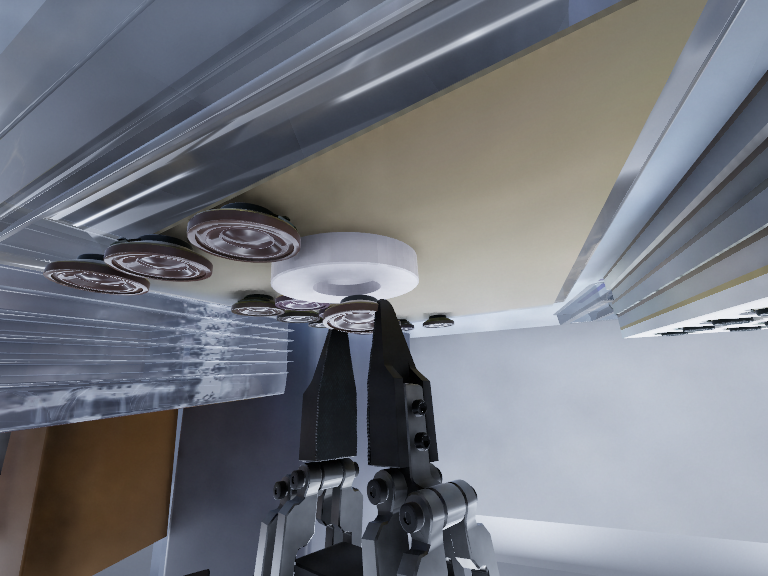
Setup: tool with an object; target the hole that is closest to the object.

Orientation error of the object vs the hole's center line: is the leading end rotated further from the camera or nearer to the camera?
Further

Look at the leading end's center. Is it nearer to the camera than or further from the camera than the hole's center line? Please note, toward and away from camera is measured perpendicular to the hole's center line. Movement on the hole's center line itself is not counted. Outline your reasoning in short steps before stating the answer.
Leading end at (359, 301), hole at (347, 287)
Gap along the axis ≈ 8.3 mm
Pushed straight in, it lands at (359, 284)
Its miss has a component of 3.3 px nearer to the camera
Scale that way ≈ 0.57 px/mm
Offset = 3.3 / 0.57 = 5.8 mm
Answer: Nearer

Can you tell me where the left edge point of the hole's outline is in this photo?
(312, 288)

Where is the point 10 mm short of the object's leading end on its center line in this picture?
(359, 322)

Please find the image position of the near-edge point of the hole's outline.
(346, 277)

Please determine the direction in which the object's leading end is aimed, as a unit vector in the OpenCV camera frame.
[-0.04, -0.91, 0.42]

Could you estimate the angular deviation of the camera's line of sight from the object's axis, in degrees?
68

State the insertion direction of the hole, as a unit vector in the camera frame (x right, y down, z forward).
[-0.05, -0.96, 0.26]

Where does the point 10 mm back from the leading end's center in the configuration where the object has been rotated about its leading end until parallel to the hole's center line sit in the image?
(360, 323)
